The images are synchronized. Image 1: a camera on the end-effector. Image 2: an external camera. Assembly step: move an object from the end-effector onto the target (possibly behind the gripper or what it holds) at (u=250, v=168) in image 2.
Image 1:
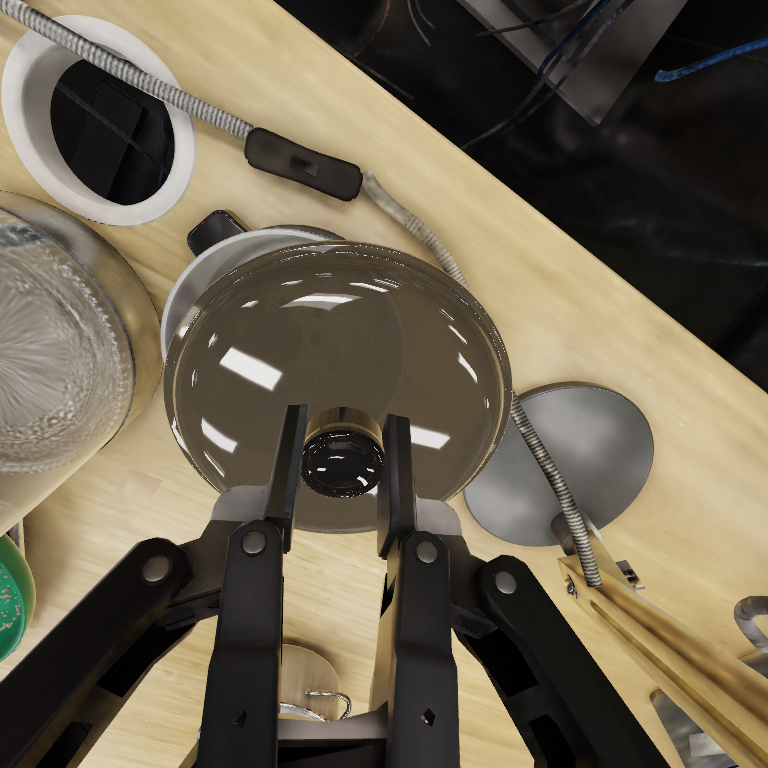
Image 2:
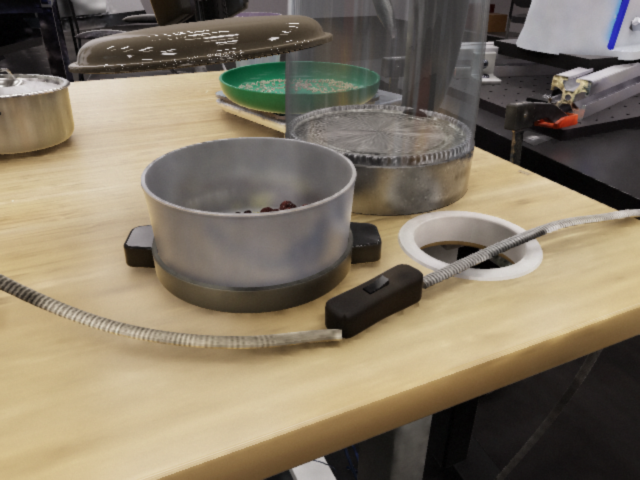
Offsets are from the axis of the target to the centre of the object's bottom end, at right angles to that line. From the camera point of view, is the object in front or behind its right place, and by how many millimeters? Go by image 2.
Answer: In front, 24.6 mm

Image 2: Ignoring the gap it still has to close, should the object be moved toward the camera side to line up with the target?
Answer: No

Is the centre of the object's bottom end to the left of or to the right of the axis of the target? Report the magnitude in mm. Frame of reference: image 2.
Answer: 18.4 mm left

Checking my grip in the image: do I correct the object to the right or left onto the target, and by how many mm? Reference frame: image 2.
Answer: Right, 18.4 mm

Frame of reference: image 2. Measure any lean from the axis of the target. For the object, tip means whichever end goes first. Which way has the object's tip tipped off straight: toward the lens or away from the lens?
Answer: Toward the lens, by 5°.

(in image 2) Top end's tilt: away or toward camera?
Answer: away

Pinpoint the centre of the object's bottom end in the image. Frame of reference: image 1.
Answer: (343, 413)

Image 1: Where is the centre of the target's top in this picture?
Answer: (287, 358)

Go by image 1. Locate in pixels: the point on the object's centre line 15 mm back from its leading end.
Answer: (343, 439)

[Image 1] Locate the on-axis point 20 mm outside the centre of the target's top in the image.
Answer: (281, 373)

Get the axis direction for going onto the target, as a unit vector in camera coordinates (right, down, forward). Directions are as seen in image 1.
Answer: [-0.07, -0.40, 0.91]

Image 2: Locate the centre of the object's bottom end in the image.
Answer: (206, 54)

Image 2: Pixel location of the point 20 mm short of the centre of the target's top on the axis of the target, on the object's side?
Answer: (248, 135)

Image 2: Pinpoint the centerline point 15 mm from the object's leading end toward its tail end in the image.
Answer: (200, 20)

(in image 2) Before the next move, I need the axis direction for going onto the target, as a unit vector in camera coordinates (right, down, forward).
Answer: [-0.01, 0.88, 0.48]

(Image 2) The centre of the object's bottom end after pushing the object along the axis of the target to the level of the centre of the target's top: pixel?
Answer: (218, 186)

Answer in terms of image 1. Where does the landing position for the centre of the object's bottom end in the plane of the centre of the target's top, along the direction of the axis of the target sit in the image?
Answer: (347, 351)

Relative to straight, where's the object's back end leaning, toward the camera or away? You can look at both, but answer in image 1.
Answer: It's leaning away from the camera.

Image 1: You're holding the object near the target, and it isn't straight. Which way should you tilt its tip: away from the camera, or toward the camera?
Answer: away

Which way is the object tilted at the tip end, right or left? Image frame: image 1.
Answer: Left

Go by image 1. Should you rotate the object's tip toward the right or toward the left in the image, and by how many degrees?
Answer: Toward the right, 2°
